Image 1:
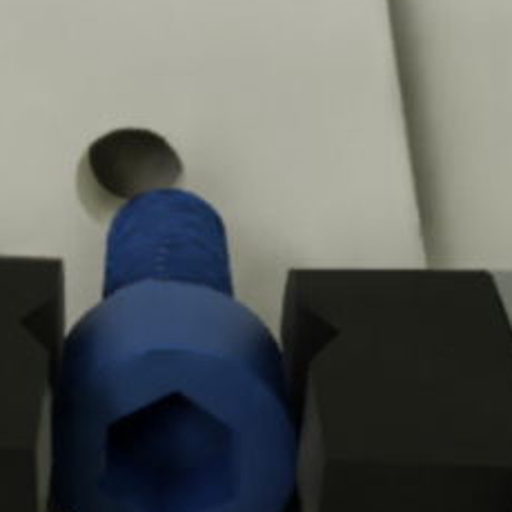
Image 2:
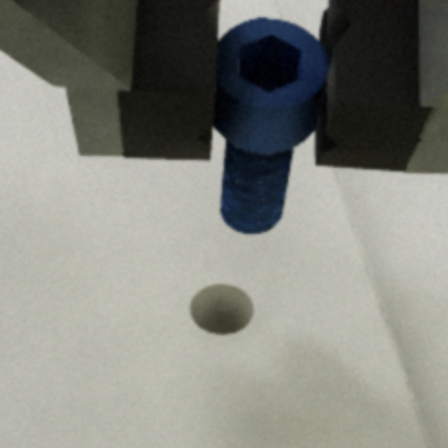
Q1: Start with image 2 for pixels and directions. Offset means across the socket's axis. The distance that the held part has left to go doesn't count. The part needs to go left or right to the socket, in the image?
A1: Left

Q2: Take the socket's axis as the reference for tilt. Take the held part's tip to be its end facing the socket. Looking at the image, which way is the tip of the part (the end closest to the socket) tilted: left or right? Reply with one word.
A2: left

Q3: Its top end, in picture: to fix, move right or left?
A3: left

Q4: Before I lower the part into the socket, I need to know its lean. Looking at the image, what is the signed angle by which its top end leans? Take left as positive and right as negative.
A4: -2°

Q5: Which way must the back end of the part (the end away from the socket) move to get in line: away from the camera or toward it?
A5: Away from the camera

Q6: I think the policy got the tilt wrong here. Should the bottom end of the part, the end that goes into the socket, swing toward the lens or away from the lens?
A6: toward

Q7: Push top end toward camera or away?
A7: away
